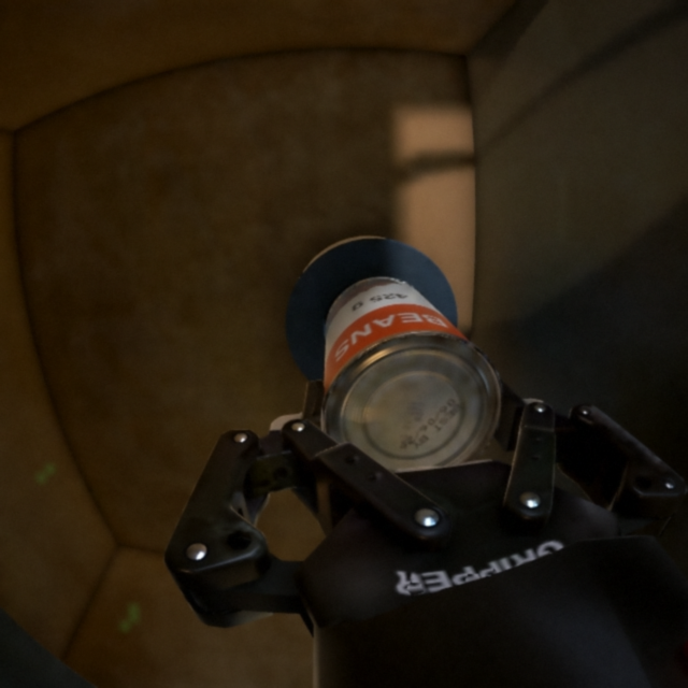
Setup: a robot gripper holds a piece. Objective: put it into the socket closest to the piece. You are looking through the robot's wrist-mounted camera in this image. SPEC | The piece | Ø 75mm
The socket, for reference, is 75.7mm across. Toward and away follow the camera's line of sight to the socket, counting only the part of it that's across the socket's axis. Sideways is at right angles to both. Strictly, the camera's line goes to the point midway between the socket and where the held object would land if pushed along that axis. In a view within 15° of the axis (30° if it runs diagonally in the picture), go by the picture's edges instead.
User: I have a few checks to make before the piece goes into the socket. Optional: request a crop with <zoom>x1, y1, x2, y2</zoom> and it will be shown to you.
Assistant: <zoom>230, 210, 490, 470</zoom>
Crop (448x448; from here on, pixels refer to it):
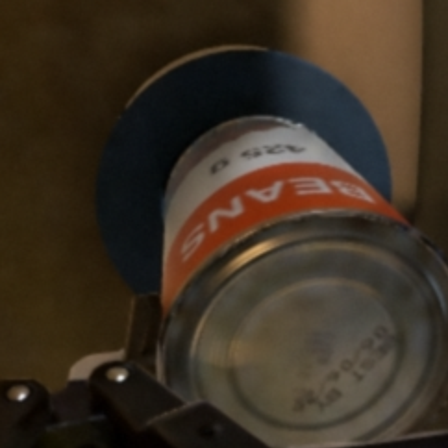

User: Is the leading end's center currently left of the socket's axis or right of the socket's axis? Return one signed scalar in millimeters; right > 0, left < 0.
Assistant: 3.4

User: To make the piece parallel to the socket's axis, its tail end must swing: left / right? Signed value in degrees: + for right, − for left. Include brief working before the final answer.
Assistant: Leading end at [259, 209]
50 mm back along its center line: [279, 260]
If it were straight, that would be at [279, 255]
The difference has a component of 1.7 px left
At about 3.15 px/mm, that's 1.7 / 3.15 = 0.5 mm
Its tail end leans asin(0.5 / 50) = 1° that way, so its leading end points right
=> 1

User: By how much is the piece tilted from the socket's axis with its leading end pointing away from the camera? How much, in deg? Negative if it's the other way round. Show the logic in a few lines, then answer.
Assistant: If it were straight, the piece would be seen about 19° from end-on
It's seen about 20° from end-on
Its tail end leans 20 - 19 = 1° farther from the camera, so its leading end points closer to the camera
=> -1

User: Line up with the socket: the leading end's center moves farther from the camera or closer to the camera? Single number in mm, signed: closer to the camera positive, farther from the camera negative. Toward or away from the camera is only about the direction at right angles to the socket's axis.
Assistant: -4.1

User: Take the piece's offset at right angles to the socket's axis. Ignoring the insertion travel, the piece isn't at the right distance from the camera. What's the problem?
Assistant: It's too close to the camera.
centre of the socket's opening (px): [247, 202]
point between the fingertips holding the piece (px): [293, 304]
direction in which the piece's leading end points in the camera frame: [-0.03, -0.35, 0.94]
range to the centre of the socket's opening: 27.0 cm

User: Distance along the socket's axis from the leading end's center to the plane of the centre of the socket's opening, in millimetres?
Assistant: Hard to tell at this size: roughly 18 to 46 mm. A closer look would help.
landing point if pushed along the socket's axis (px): [251, 191]
